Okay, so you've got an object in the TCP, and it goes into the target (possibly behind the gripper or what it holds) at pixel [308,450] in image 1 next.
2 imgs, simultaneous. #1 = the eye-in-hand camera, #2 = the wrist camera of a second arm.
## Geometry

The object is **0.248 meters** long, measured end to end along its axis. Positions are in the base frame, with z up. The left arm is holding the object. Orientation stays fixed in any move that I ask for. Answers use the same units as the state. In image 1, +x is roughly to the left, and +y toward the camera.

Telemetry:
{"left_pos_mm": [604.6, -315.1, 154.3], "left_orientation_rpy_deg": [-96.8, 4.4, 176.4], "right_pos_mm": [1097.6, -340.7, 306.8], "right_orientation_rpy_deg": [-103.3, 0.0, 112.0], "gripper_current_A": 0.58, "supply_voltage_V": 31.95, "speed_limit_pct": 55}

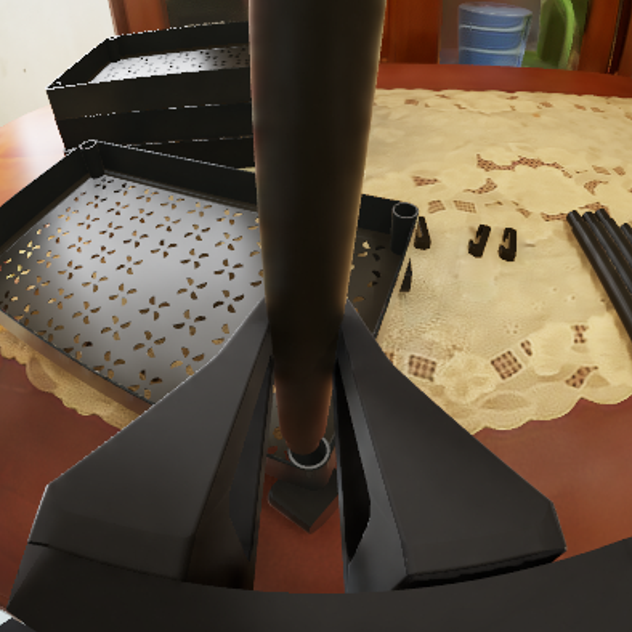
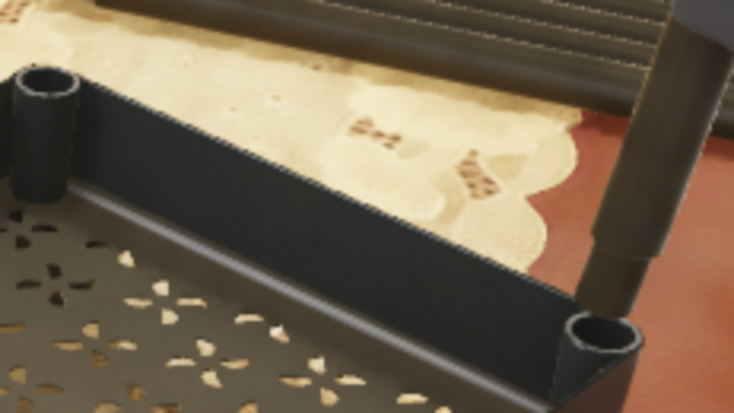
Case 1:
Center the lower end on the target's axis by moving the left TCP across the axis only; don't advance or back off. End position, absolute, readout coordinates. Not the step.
[602.7, -313.4, 154.3]
